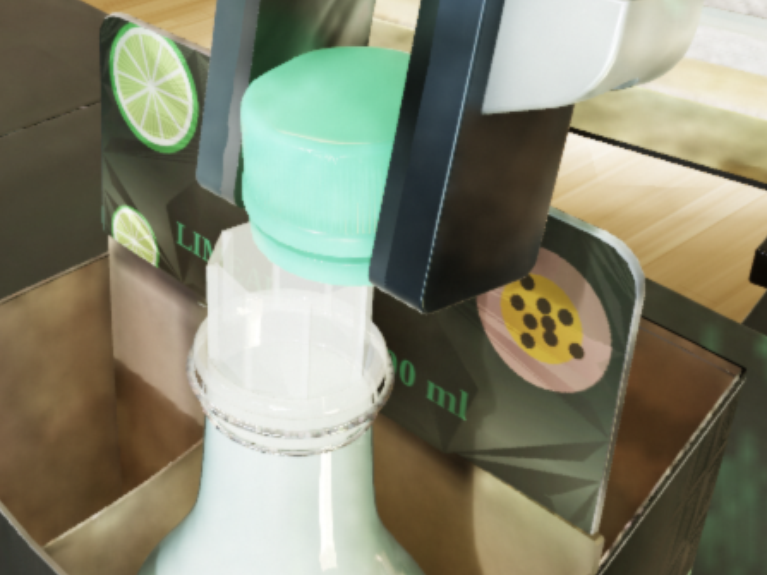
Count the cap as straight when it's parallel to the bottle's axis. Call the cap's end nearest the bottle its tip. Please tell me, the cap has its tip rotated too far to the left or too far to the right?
Too far to the right.
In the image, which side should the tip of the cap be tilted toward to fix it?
Left
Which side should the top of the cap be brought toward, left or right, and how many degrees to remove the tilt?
Right, 4°
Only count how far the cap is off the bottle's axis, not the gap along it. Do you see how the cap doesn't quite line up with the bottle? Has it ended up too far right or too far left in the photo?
It's ended up too far right.
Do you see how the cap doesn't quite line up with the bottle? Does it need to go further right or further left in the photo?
It needs to go further left.
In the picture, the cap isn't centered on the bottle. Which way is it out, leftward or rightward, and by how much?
Rightward, 7.5 mm
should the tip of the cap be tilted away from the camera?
no
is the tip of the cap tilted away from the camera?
yes
